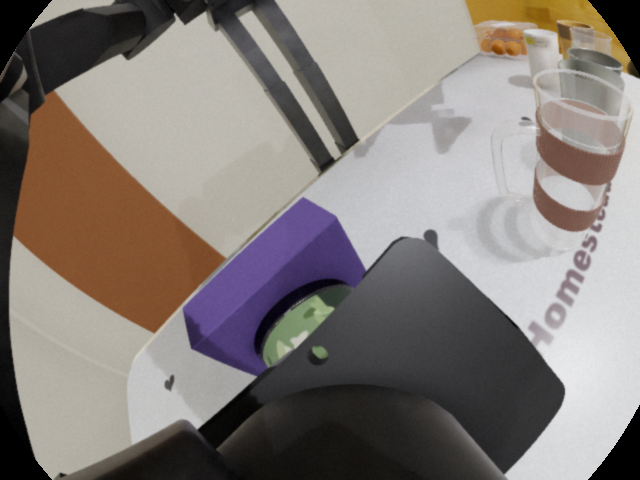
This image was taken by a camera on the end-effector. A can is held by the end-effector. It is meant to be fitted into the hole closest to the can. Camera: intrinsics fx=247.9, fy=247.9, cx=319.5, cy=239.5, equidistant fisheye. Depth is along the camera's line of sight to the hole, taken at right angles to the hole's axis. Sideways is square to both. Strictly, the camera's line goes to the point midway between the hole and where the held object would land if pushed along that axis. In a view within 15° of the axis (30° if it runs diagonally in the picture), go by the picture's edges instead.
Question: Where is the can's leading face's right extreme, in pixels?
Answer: (358, 295)

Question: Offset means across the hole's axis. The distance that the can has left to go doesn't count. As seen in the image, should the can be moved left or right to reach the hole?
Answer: Left

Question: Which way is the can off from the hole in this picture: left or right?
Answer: right

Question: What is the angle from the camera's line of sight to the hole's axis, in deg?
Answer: 55.3°

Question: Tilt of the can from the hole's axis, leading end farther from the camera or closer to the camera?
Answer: closer

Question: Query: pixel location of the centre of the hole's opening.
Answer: (308, 327)

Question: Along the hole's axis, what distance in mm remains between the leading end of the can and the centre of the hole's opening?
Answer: 4.2 mm

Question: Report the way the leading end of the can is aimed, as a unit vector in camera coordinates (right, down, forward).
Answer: [-0.56, -0.46, 0.69]

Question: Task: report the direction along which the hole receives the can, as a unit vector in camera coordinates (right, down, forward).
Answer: [-0.54, -0.41, 0.74]

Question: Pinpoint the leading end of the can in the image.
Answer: (313, 331)

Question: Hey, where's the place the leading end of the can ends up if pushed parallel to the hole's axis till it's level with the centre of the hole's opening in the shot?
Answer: (310, 327)

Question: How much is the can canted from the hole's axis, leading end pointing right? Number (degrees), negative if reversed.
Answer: -0.1

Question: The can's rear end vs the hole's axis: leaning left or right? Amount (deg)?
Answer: right, 0.1°
